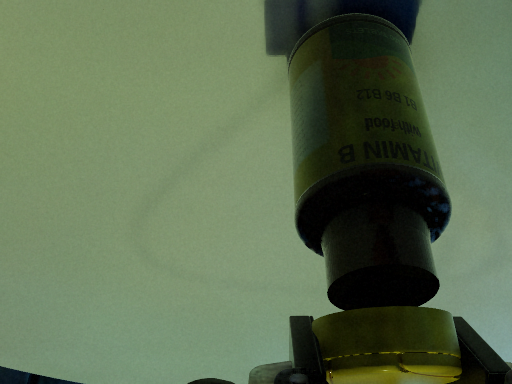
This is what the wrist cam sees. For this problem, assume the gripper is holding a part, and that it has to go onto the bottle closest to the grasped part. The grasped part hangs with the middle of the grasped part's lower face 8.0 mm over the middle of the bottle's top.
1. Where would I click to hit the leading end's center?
(380, 321)

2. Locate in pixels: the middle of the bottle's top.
(382, 291)

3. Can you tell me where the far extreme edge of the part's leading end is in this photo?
(383, 332)

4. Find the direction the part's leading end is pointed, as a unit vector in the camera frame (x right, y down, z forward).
[-0.01, -0.91, 0.42]

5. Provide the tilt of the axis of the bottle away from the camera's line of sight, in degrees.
64°

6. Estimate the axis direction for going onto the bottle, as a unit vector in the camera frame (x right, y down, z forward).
[0.01, -0.79, 0.61]

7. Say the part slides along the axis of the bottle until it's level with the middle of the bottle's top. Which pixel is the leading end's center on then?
(376, 295)

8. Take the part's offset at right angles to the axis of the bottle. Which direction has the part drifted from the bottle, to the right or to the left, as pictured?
It has drifted to the left.

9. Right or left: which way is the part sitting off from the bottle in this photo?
left

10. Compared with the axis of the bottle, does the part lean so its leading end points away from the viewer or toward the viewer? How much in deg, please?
toward, 13°

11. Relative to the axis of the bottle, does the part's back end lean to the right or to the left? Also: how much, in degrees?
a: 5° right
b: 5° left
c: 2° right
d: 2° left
d

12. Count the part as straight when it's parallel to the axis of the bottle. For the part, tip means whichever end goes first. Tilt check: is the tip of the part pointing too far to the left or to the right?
right

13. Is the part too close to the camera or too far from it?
Too far
